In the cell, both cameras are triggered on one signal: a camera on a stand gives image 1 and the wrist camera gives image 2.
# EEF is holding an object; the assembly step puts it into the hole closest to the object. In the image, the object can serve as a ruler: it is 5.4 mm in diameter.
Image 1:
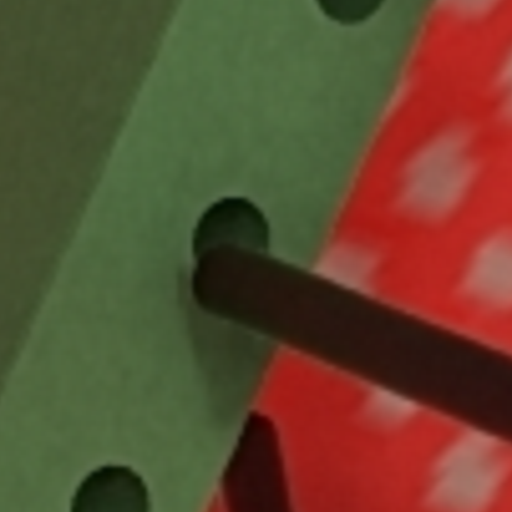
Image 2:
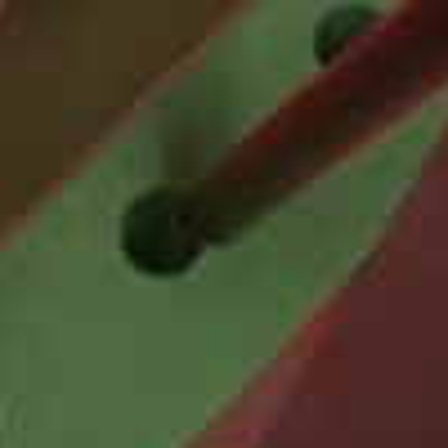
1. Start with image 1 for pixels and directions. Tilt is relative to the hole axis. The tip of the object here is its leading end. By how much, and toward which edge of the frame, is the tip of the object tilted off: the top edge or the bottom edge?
6° toward the top edge

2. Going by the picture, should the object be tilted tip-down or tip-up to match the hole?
tip-down

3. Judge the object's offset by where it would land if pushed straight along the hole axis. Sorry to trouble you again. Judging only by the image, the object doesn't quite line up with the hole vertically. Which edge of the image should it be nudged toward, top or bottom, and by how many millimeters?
Top, 2.5 mm

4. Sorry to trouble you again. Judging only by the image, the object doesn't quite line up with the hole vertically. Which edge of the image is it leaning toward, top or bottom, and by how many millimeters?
Bottom, 2.5 mm

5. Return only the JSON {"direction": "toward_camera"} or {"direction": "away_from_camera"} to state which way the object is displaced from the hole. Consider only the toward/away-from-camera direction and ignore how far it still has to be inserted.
{"direction": "toward_camera"}
